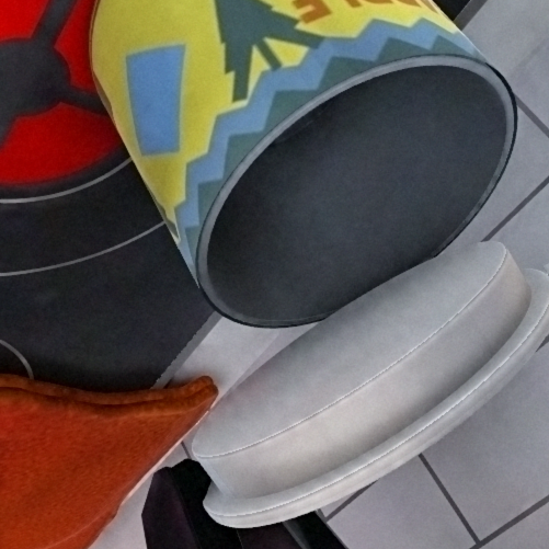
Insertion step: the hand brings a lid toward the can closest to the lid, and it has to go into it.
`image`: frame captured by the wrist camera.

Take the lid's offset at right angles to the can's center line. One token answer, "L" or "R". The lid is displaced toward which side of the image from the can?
L
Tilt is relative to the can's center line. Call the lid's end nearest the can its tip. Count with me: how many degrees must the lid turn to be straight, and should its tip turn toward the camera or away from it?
35 degrees, away from the camera.
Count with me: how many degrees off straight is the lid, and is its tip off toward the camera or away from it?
35 degrees, toward the camera.
